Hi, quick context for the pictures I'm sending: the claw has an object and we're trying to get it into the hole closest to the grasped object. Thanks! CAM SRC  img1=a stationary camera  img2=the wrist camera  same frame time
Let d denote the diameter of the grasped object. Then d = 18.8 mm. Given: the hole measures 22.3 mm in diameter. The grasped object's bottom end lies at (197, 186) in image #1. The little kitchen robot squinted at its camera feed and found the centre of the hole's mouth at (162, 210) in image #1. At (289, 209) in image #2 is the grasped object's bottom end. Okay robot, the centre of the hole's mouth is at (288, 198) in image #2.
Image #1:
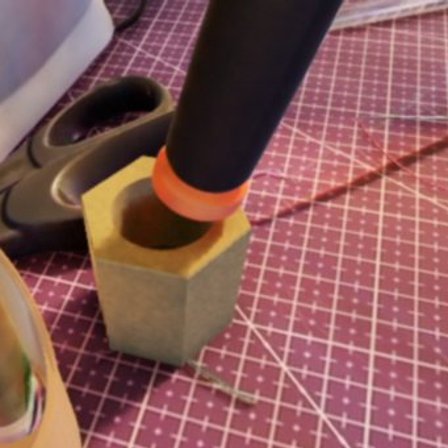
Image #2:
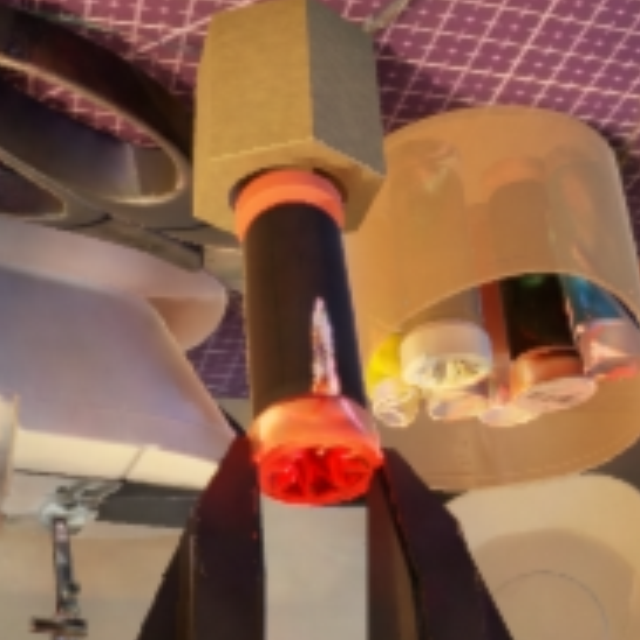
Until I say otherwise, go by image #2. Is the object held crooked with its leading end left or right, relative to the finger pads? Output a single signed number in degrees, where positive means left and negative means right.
3
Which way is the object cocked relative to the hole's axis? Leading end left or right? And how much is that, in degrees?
Left, 2°
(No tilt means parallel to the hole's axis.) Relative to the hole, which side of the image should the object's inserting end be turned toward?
Right
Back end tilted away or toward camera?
toward
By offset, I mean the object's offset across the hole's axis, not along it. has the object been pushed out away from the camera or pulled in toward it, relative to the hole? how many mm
pulled in toward the camera, 6.8 mm
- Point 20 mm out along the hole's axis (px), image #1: (162, 127)
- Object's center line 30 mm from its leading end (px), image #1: (258, 38)
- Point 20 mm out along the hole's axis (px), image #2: (291, 293)
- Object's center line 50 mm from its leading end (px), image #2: (313, 446)
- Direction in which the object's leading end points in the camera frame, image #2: [-0.11, -0.69, 0.72]
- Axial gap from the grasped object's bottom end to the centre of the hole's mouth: 6.7 mm
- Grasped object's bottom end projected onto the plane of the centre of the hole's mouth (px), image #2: (287, 178)
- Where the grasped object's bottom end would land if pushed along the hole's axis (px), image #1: (195, 210)
